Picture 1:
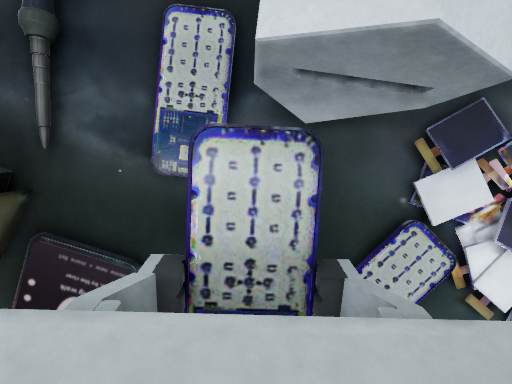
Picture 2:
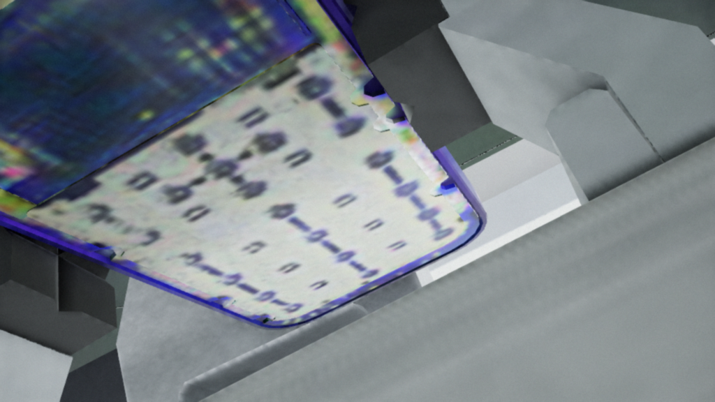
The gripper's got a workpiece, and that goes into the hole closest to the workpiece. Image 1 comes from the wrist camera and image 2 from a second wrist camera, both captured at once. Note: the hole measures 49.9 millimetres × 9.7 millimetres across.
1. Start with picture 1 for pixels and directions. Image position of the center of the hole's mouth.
[359, 81]
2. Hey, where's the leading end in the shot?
[257, 126]
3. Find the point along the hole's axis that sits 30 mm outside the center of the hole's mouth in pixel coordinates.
[346, 164]
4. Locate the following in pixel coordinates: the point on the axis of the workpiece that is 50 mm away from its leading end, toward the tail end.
[251, 257]
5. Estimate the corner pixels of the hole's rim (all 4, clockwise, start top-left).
[293, 67], [435, 87], [418, 94], [289, 76]
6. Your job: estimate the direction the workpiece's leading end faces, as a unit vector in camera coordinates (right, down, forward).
[0.05, -0.99, -0.12]
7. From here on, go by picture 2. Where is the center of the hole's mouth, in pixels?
[272, 362]
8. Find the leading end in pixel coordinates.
[380, 269]
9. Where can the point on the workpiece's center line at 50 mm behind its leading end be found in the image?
[246, 170]
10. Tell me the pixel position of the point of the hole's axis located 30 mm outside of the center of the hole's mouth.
[206, 334]
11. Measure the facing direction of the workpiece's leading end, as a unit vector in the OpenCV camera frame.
[0.40, 0.36, 0.84]
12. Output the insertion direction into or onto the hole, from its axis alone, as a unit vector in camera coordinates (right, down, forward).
[0.32, 0.37, 0.87]
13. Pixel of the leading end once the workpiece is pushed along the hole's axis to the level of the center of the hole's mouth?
[407, 296]
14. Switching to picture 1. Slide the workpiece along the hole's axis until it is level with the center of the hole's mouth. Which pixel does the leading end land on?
[264, 69]
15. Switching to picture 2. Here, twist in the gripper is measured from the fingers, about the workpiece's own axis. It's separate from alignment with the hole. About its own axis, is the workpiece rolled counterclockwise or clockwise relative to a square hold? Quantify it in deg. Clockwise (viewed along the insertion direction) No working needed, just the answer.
Clockwise, 1°
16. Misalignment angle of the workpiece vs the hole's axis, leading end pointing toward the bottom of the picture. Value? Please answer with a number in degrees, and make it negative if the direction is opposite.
0
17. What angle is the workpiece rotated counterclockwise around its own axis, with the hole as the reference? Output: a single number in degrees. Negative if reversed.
-1
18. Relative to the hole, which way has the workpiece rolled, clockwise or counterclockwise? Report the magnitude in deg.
Clockwise, 1°
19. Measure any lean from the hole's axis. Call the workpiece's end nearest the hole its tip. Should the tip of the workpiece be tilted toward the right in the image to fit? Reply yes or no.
no
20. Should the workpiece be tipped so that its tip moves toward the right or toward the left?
Its tip should move toward the left.
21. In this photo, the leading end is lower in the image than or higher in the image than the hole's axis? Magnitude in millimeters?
Higher, 12.7 mm
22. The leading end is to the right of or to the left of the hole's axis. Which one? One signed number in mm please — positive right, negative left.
32.3
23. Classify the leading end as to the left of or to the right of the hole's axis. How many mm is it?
Right, 32.3 mm
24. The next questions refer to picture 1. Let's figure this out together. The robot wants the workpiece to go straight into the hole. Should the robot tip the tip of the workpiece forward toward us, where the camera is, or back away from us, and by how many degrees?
Back away from us, 2 degrees.
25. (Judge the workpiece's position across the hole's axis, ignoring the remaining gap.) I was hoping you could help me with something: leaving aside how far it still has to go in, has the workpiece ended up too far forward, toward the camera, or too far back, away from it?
forward
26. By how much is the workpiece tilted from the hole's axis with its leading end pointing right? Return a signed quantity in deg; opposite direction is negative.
-5
